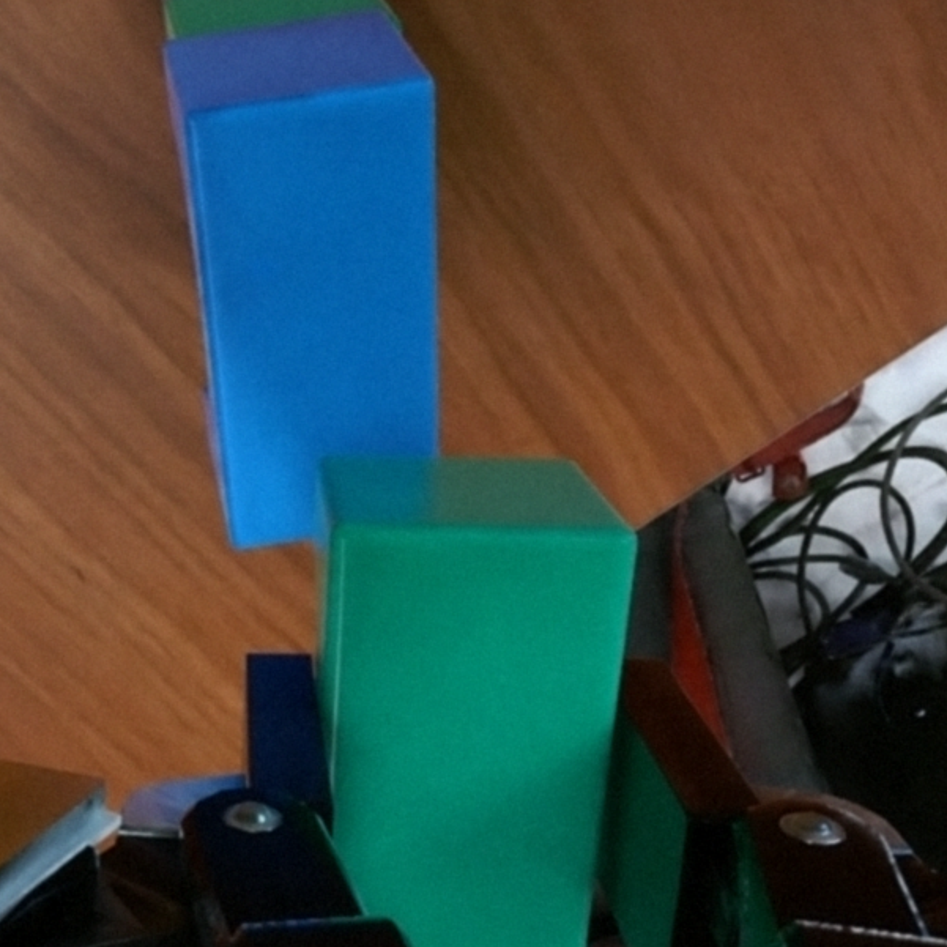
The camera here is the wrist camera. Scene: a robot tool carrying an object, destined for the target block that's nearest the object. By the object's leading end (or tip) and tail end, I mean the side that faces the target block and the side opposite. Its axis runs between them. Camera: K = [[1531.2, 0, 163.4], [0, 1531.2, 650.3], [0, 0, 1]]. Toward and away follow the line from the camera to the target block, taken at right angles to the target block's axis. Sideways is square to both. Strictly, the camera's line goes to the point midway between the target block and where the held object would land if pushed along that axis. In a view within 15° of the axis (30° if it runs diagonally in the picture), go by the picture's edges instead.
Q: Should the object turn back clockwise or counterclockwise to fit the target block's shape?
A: counterclockwise
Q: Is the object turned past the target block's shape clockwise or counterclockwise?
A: clockwise
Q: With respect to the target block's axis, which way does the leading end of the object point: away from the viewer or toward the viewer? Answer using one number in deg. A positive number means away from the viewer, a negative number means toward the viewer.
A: +18.1
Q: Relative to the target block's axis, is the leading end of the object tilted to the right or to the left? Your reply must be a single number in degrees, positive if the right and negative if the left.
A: +0.2
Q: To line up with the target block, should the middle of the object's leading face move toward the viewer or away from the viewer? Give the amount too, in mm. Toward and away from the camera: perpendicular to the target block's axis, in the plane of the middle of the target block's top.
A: Toward, 30.7 mm
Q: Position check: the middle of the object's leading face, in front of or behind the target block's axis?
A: Behind
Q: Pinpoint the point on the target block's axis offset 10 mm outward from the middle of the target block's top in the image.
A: [338, 376]
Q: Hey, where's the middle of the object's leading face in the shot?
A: [426, 701]
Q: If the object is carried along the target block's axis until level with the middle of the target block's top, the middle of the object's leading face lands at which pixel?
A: [370, 535]
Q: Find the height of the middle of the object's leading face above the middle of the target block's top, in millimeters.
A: 35.7 mm
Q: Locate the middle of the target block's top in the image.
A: [324, 338]
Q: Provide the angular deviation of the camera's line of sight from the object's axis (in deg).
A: 24.0°
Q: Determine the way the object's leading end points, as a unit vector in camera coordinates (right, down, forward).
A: [0.04, -0.36, 0.93]
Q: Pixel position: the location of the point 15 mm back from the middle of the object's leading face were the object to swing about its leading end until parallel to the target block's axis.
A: [456, 787]
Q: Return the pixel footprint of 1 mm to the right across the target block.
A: 8.2
